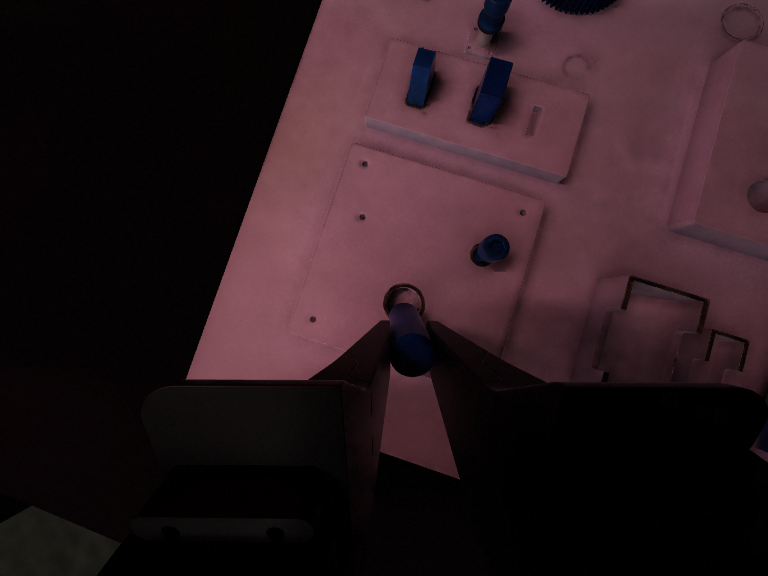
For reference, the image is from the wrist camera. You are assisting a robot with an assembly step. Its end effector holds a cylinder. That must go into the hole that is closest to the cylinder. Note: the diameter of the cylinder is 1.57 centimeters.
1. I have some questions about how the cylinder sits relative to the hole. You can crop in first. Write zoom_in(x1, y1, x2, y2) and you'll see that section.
zoom_in(360, 270, 460, 370)
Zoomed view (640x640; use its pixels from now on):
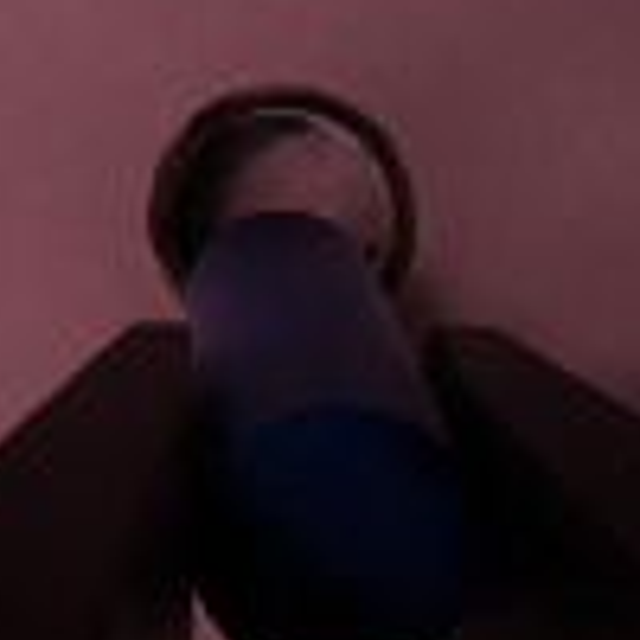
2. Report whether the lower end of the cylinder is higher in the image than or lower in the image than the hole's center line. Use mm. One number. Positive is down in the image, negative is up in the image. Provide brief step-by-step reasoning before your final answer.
Leading end at (281, 301), hole at (283, 218)
Gap along the axis ≈ 3.3 mm
Pushed straight in, it lands at (279, 300)
Its miss has a component of 81.1 px down in the image
Scale that way ≈ 12.05 px/mm
Offset = 81.1 / 12.05 = 6.7 mm
Answer: +6.7
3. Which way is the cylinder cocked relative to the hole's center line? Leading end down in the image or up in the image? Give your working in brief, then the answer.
Leading end at (281, 301)
30 mm back along its center line: (310, 427)
If it were straight, that would be at (308, 321)
The difference has a component of 106.5 px down in the image
At about 15.84 px/mm, that's 106.5 / 15.84 = 6.7 mm
Its tail end leans asin(6.7 / 30) = 13° that way, so its leading end points up in the image
Answer: Up
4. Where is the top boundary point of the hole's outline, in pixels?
(282, 106)
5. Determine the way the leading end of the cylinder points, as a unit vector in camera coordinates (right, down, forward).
[0.01, -0.16, 0.99]
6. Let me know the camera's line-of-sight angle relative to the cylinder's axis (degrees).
16°
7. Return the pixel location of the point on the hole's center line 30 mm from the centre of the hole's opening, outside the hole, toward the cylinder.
(308, 216)
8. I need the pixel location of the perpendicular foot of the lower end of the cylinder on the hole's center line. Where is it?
(285, 218)
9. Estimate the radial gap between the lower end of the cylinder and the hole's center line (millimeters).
6.7 mm
